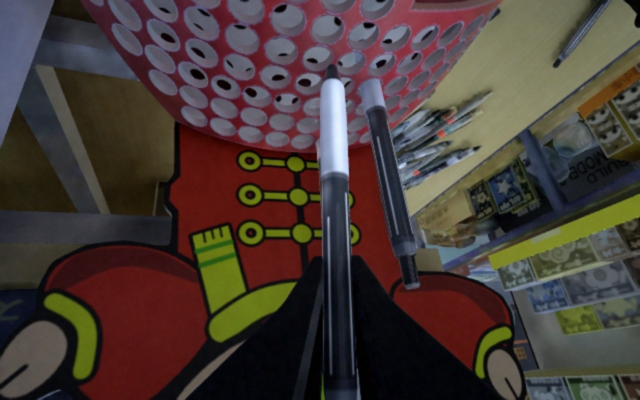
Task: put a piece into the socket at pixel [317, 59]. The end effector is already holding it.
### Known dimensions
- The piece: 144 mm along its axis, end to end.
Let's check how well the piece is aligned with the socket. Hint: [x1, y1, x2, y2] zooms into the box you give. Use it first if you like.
[260, 10, 380, 130]
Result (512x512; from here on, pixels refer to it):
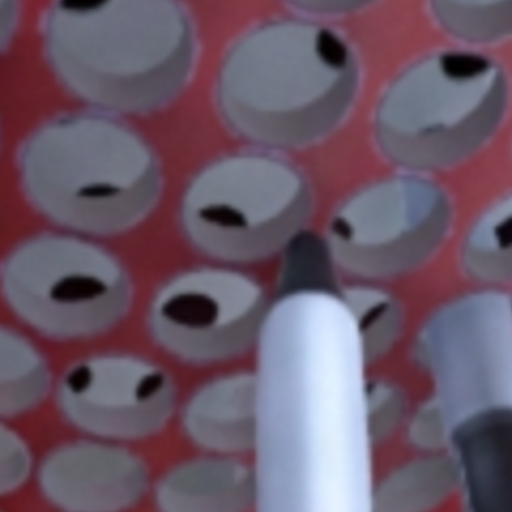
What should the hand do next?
Swing the piece's rear end 6° right, pivoting on its leading end. Move the piece 6 mm left and 3 mm closer to the camera. Then slide it straight in.
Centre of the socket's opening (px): x=245, y=210
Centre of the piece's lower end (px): x=306, y=239
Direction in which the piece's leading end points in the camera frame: [0.00, -0.90, 0.43]
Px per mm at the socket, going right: 9.6
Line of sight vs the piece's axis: 43°
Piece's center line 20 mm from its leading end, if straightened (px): x=332, y=382
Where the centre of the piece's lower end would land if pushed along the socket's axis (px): x=303, y=219
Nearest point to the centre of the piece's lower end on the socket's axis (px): x=248, y=229
